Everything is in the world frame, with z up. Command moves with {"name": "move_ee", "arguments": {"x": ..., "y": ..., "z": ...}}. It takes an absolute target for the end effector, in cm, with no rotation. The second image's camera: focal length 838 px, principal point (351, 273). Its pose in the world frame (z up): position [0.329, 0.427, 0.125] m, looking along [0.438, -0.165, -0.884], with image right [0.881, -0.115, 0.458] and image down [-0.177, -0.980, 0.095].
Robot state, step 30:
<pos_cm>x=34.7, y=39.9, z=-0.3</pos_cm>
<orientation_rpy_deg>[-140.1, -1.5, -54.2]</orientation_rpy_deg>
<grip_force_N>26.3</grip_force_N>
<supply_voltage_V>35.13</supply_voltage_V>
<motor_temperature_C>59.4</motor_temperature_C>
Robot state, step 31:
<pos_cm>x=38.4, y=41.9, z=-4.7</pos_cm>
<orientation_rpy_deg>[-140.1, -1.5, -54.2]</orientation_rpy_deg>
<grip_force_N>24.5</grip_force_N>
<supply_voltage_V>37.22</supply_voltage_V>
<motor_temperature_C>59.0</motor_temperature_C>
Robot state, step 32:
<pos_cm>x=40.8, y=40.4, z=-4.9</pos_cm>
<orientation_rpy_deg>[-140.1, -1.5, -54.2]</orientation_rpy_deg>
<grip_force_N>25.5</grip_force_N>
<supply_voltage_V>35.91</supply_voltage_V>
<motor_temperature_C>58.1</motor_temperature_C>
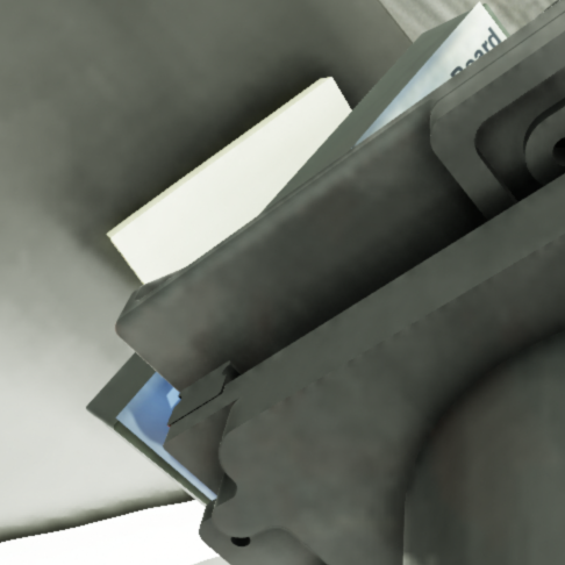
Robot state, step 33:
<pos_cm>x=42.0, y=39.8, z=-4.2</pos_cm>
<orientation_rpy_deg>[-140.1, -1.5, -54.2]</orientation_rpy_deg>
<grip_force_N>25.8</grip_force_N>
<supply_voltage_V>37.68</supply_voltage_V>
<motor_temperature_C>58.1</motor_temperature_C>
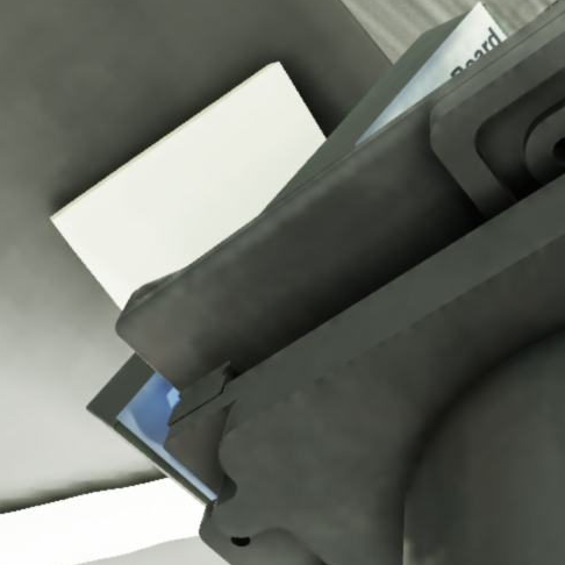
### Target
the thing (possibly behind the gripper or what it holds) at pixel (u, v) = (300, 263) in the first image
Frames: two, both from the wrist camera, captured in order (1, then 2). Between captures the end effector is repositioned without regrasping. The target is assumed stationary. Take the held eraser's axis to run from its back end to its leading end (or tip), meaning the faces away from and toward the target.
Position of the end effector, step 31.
x=38.4, y=41.9, z=-4.7
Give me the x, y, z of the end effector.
x=42.0, y=39.8, z=-4.2
